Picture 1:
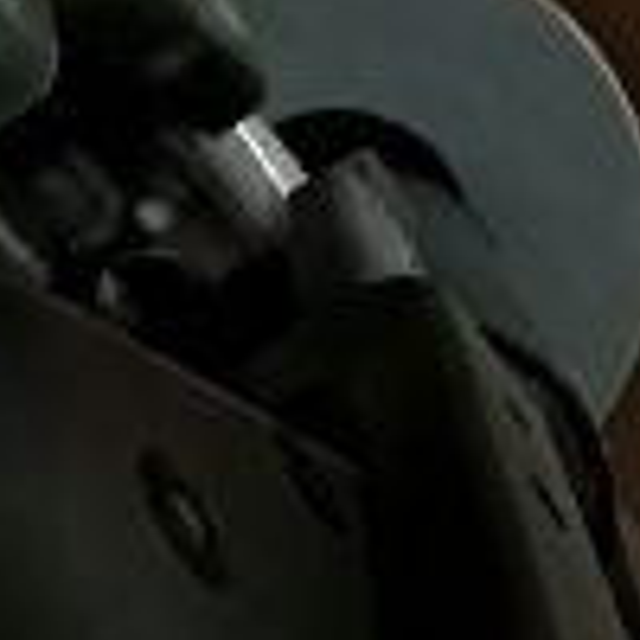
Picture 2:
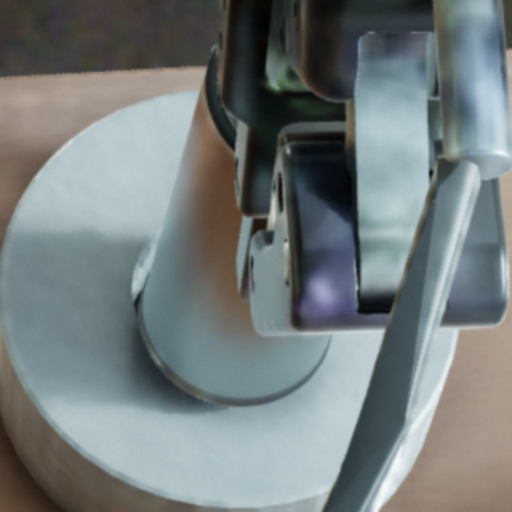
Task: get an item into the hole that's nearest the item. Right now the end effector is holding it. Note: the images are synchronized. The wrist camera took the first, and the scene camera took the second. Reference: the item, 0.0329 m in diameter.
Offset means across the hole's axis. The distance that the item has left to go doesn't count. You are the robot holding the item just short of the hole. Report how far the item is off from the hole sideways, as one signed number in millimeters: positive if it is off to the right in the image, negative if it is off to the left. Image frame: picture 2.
+2 mm
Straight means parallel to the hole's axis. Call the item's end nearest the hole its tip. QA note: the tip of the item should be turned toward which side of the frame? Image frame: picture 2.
Right
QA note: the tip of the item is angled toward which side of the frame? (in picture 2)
Left
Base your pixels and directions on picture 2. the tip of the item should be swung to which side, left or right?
right
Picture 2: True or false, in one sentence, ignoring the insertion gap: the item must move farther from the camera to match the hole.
True, it must move farther from the camera.
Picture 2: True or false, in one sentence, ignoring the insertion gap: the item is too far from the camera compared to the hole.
False, it is not too far from the camera.
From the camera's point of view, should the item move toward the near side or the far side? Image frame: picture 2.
Toward the far side.
